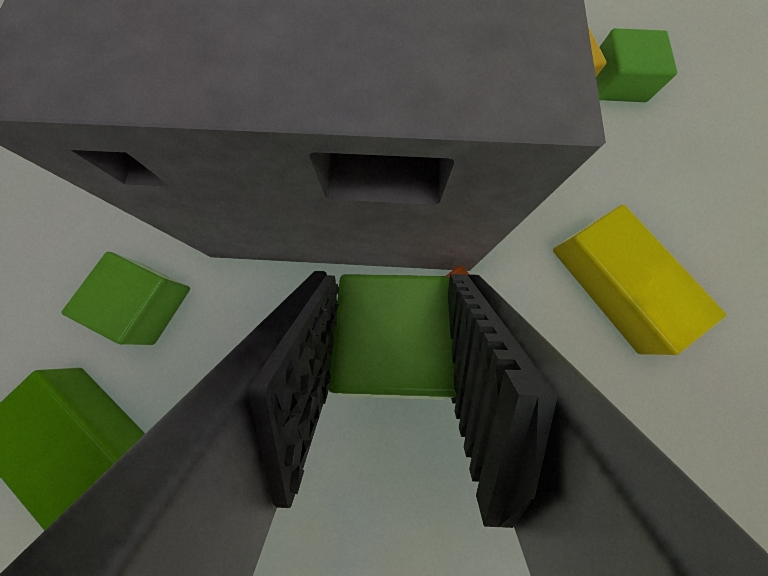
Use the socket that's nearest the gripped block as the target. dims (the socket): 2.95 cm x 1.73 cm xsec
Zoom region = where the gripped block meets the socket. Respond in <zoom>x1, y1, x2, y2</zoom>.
<zoom>180, 80, 540, 440</zoom>
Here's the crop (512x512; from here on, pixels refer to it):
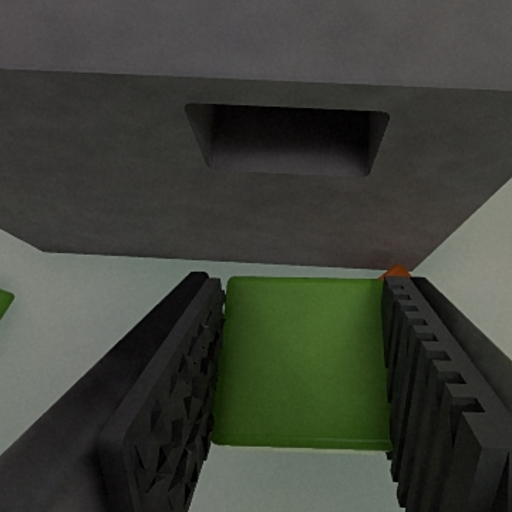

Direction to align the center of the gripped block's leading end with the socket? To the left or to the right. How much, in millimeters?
4.8 mm left

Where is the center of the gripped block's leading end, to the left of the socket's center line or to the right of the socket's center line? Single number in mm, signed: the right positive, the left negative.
4.8

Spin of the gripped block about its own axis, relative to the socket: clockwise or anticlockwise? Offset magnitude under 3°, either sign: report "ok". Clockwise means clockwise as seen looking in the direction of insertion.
ok

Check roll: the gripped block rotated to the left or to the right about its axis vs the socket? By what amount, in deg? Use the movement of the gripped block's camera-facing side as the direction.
1° left

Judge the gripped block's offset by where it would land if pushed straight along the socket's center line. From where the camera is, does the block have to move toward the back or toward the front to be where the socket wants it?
front

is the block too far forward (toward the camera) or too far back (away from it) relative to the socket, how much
too far back, 19.2 mm

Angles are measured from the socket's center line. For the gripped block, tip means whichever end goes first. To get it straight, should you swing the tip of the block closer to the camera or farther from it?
closer

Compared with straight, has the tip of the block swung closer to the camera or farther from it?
farther
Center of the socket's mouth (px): (287, 145)
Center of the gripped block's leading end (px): (305, 294)
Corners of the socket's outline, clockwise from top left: (181, 102), (392, 111), (368, 177), (208, 169)
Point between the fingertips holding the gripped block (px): (304, 336)
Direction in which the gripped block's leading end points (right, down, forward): [0.03, -0.91, 0.42]
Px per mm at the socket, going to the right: 6.2
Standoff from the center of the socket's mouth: 20.0 mm
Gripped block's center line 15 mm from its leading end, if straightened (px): (301, 370)
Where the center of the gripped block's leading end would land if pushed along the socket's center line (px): (310, 202)
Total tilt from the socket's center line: 12°
